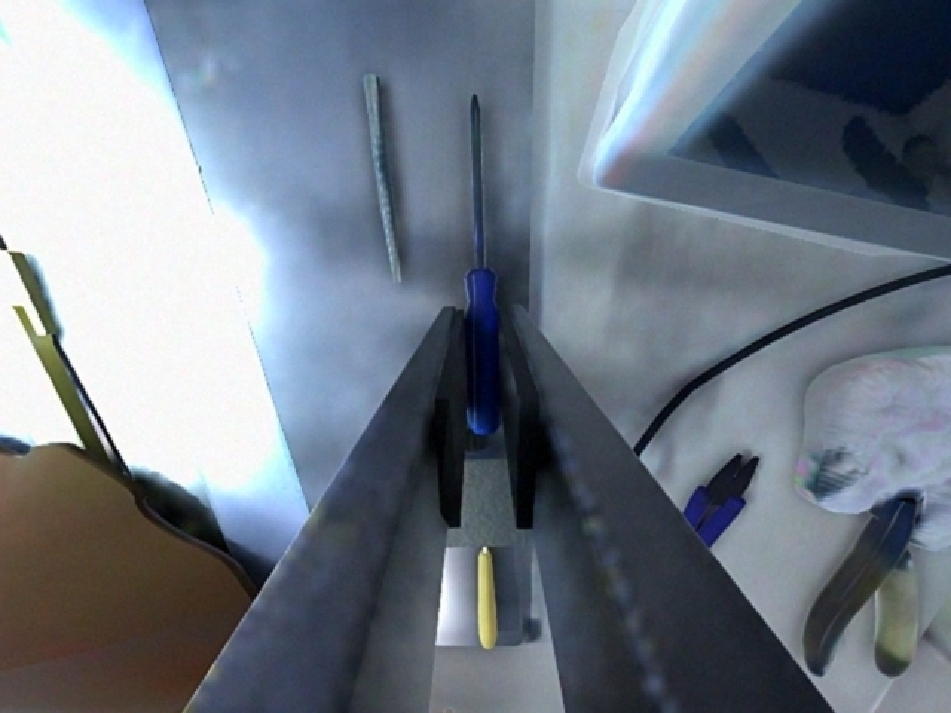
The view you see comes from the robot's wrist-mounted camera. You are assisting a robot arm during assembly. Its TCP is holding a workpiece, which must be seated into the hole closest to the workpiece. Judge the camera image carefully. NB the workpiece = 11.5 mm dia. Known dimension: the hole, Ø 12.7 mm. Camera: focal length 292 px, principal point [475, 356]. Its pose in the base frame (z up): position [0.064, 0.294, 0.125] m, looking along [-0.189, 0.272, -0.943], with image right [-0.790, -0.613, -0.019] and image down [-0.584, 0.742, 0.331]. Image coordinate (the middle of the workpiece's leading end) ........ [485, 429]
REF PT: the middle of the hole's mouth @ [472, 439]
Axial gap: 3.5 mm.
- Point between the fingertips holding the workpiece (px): [483, 350]
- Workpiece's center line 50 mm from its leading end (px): [480, 269]
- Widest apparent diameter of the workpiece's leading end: 30 px
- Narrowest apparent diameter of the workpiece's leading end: 12 px
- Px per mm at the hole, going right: 3.0
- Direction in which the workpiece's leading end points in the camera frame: [0.04, 0.99, 0.16]
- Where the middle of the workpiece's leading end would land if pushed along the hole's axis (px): [486, 438]

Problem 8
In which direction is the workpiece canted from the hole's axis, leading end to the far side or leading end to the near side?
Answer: Near side

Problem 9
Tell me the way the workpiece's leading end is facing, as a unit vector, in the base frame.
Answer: [-0.63, 0.75, 0.17]

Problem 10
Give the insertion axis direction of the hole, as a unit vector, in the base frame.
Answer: [-0.64, 0.77, 0.00]

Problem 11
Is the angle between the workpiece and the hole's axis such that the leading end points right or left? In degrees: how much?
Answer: 0°

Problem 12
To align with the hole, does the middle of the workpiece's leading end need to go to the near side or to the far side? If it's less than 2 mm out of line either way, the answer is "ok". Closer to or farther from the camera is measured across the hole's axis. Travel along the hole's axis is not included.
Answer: ok
